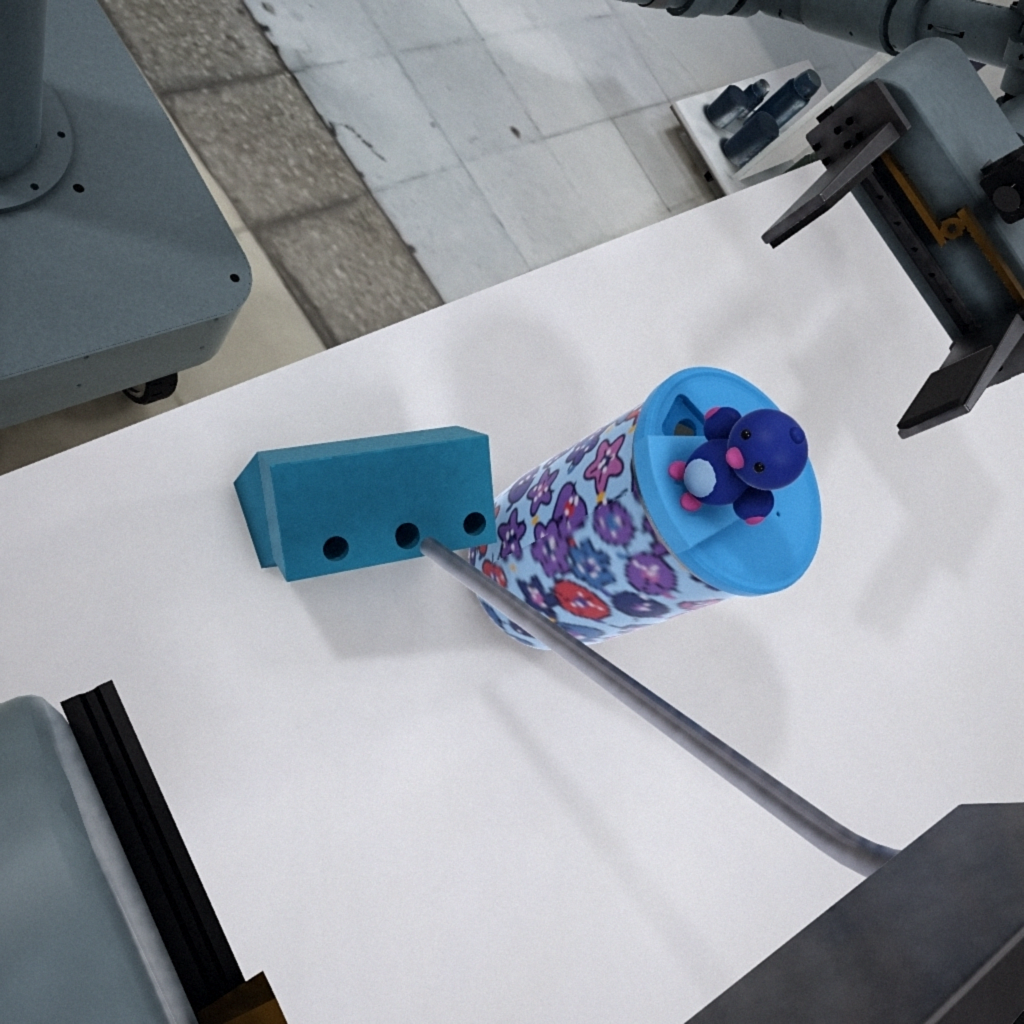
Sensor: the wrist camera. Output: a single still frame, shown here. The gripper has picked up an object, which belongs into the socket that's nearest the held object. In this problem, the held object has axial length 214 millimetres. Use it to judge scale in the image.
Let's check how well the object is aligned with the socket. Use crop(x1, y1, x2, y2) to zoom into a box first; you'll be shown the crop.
crop(360, 490, 460, 590)
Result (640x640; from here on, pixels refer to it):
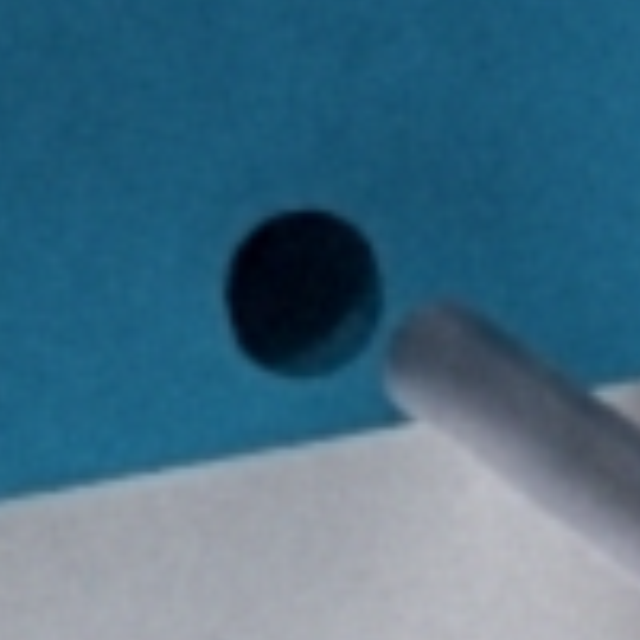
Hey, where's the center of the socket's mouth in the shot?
(304, 294)
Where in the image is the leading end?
(434, 356)
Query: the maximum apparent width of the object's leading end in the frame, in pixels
123 px
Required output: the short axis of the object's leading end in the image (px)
99 px
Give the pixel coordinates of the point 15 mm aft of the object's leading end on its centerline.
(591, 460)
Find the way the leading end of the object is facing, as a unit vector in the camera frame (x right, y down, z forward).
[-0.57, -0.29, 0.77]
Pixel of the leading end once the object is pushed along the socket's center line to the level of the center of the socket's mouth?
(290, 247)
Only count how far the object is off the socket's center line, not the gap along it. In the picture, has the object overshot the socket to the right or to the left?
It has overshot to the left.
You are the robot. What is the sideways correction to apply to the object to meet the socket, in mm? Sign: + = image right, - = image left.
+0.7 mm
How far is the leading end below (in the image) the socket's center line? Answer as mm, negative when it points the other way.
-2.6
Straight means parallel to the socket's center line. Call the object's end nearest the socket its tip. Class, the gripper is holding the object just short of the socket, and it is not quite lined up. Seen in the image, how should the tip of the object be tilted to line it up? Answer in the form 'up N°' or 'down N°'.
down 7°
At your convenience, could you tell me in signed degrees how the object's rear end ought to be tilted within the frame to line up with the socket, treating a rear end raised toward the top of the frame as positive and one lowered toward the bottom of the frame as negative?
+7°
